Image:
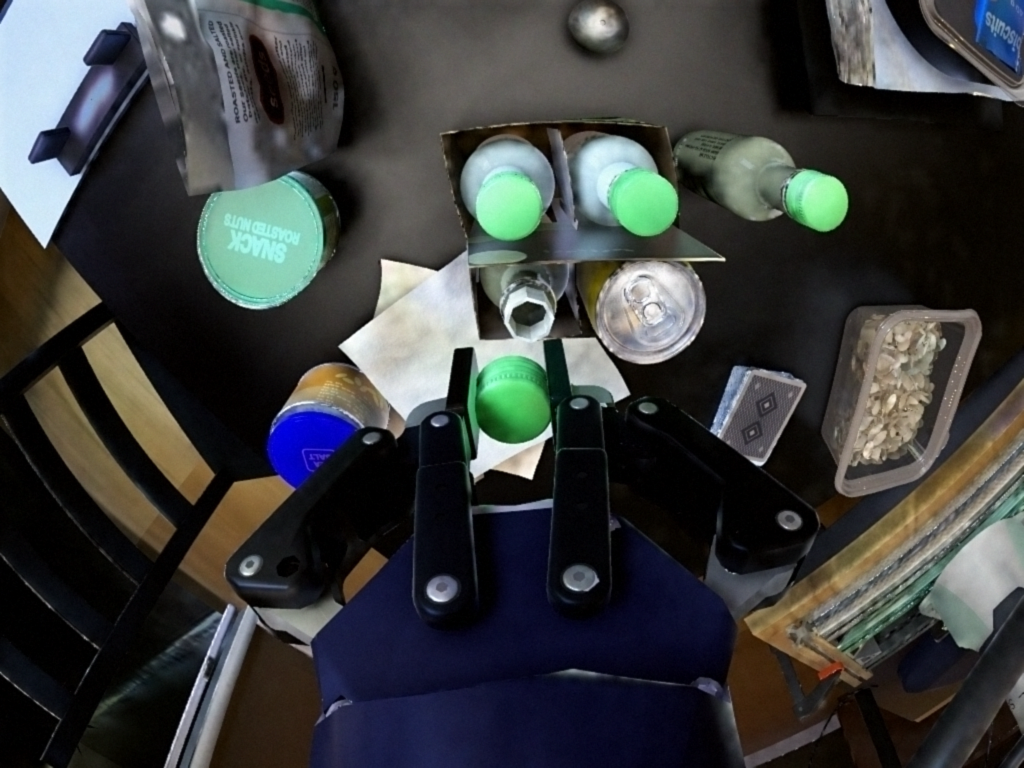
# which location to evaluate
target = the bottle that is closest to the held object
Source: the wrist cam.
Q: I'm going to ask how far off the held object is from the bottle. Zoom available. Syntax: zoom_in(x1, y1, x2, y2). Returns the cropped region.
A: zoom_in(390, 290, 600, 500)
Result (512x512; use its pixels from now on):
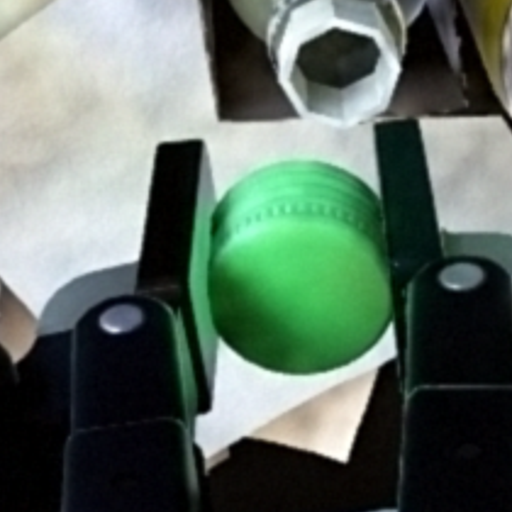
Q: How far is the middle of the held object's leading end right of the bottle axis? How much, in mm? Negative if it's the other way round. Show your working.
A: Leading end at [299, 235], bottle at [339, 73]
Gap along the axis ≈ 44.8 mm
Pushed straight on, it lands at [297, 105]
Its miss has a component of 44.7 px left
Scale that way ≈ 5.84 px/mm
Offset = 44.7 / 5.84 = 7.7 mm
So: -7.7
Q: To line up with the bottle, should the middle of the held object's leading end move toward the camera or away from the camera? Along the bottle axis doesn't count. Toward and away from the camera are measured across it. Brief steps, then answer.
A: Leading end at [299, 235], bottle at [339, 73]
Gap along the axis ≈ 44.8 mm
Pushed straight on, it lands at [297, 105]
Its miss has a component of 29.7 px away from the camera
Scale that way ≈ 5.35 px/mm
Offset = 29.7 / 5.35 = 5.6 mm
So: toward
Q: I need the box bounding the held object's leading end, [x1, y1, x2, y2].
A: [209, 155, 390, 310]
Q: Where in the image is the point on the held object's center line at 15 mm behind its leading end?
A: [301, 294]
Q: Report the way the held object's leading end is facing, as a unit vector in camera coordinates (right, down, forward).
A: [-0.01, -0.50, 0.87]
